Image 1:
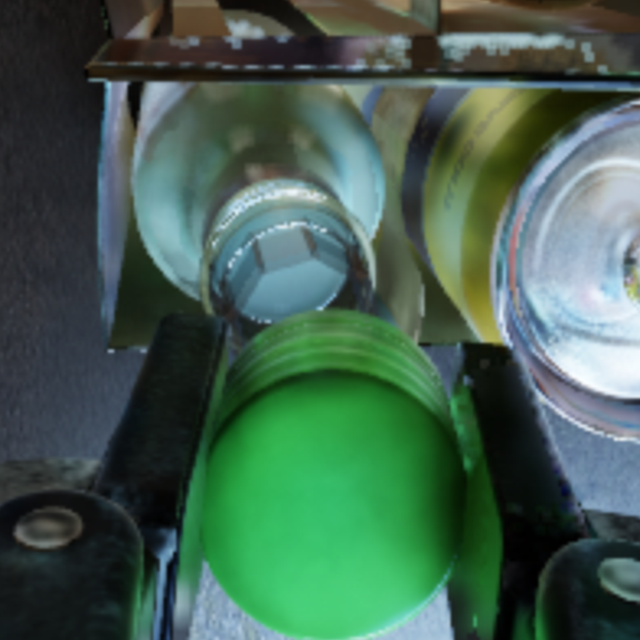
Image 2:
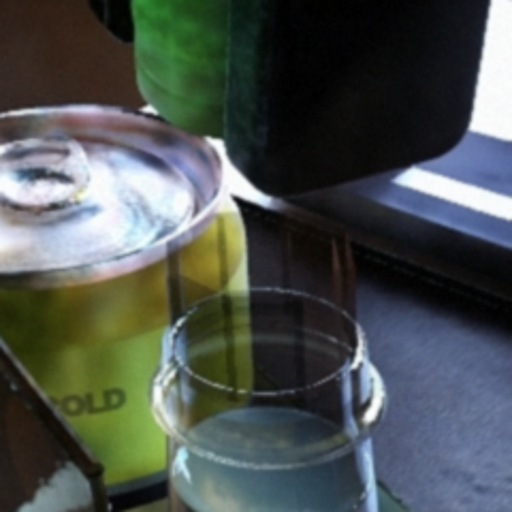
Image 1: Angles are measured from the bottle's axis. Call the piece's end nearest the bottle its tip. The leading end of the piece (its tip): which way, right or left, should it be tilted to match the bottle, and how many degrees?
Left, 7°
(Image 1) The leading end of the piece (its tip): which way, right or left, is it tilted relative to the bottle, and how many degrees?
Right, 7°
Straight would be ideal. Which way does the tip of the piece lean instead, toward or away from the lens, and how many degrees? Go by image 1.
Away from the lens, 7°
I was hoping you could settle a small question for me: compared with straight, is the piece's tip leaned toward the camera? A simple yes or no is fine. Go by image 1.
No
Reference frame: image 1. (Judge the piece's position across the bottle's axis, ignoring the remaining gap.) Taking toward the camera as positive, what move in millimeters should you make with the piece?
2 mm
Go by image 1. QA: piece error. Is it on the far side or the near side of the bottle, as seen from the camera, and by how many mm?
Far side, 2 mm
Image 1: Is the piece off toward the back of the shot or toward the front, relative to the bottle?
Toward the back
